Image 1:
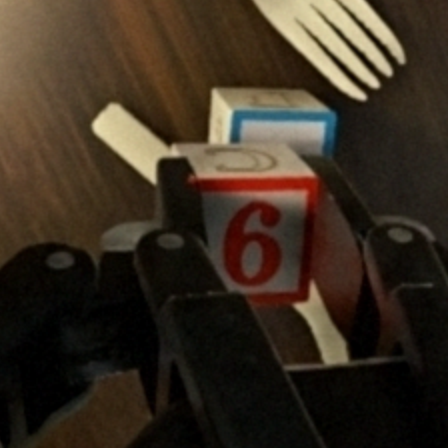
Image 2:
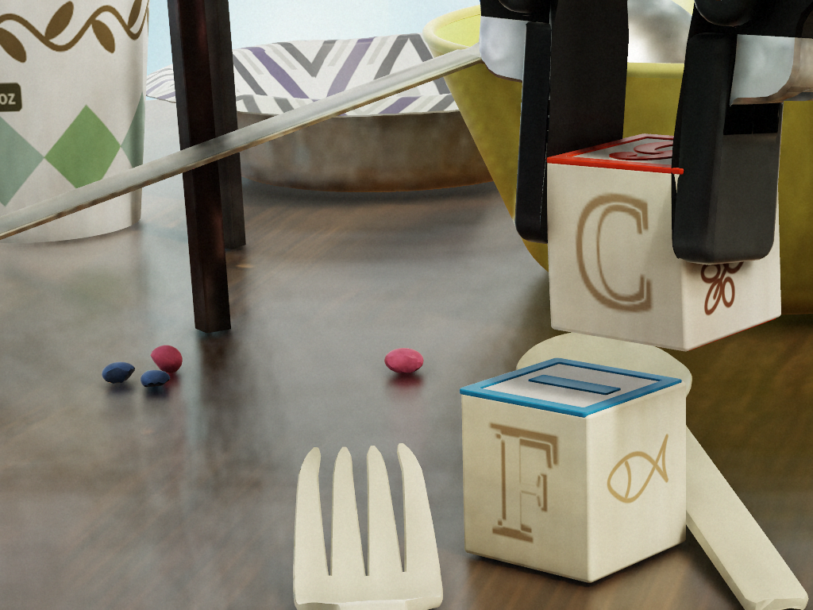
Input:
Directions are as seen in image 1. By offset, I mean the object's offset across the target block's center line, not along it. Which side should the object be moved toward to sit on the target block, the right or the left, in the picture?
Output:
right
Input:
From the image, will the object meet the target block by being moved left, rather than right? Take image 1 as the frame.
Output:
No
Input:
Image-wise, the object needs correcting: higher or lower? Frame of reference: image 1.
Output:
Higher
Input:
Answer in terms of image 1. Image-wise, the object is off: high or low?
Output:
Low
